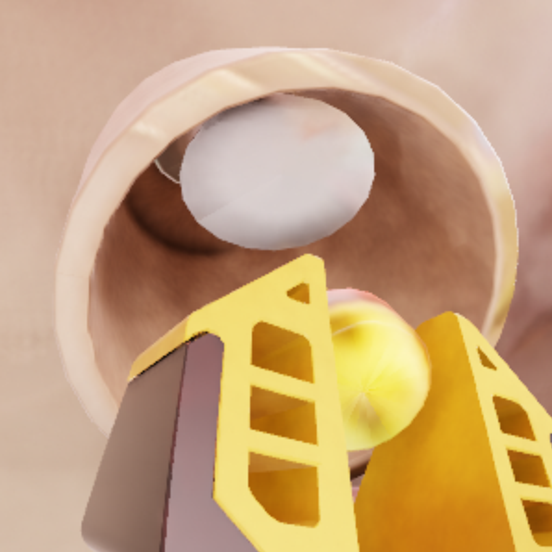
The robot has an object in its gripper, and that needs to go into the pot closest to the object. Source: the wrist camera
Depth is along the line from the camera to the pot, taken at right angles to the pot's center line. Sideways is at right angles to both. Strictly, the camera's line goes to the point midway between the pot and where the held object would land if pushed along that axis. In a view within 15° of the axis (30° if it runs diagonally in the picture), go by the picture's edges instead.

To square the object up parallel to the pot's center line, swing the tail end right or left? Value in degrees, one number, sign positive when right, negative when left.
1
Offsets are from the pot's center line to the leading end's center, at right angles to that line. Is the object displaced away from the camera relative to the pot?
No
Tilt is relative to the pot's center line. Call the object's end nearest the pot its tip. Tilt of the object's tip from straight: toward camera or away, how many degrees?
Away, 8°
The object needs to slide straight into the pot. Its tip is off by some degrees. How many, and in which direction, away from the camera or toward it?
8 degrees, away from the camera.
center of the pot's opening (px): [313, 312]
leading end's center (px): [339, 355]
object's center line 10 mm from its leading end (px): [352, 375]
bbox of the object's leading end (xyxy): [269, 288, 404, 415]
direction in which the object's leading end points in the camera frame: [-0.32, -0.25, 0.91]
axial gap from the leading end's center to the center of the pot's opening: 23 mm
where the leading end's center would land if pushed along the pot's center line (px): [306, 309]
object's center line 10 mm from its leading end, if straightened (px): [356, 379]
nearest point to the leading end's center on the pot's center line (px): [346, 358]
